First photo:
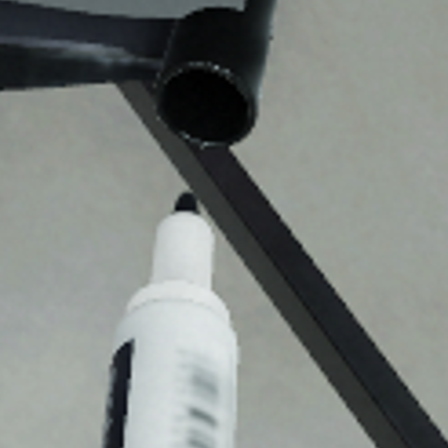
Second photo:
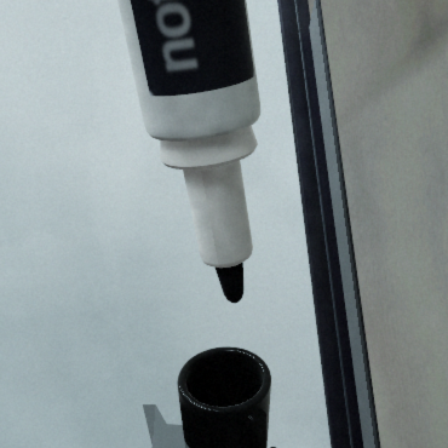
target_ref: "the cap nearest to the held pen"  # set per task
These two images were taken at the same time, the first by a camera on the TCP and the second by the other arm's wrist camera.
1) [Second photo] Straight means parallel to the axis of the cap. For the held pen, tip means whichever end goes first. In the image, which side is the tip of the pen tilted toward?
Right
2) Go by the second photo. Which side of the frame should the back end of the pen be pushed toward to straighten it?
Right
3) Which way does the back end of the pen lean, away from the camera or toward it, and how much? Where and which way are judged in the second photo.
Away from the camera, 6.1 degrees.
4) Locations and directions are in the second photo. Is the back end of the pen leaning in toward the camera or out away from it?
away
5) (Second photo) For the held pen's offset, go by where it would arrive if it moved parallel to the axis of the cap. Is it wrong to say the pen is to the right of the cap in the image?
No
